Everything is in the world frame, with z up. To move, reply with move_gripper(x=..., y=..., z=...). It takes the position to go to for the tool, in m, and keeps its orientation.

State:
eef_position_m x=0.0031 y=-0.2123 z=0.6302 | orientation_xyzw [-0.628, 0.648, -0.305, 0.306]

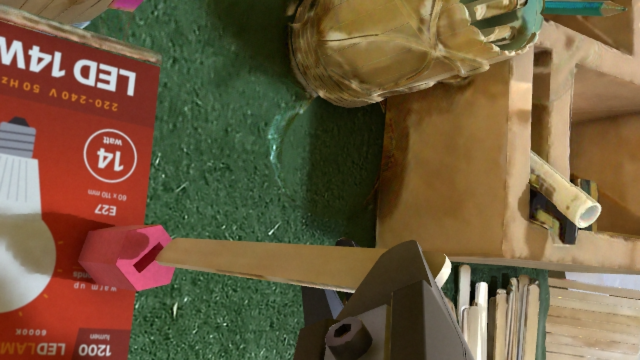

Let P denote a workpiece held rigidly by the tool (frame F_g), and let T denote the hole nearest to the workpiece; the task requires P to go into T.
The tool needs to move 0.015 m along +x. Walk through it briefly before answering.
Now at x=0.0031 y=-0.2123 z=0.6302
Move by x=0.0150 y=0.0000 z=0.0000
x: 0.0031 + 0.0150 = 0.0181
y: -0.2123 + 0.0000 = -0.2123
z: 0.6302 + 0.0000 = 0.6302
Answer: move_gripper(x=0.0181, y=-0.2123, z=0.6302)

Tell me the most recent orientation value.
[-0.628, 0.648, -0.305, 0.306]
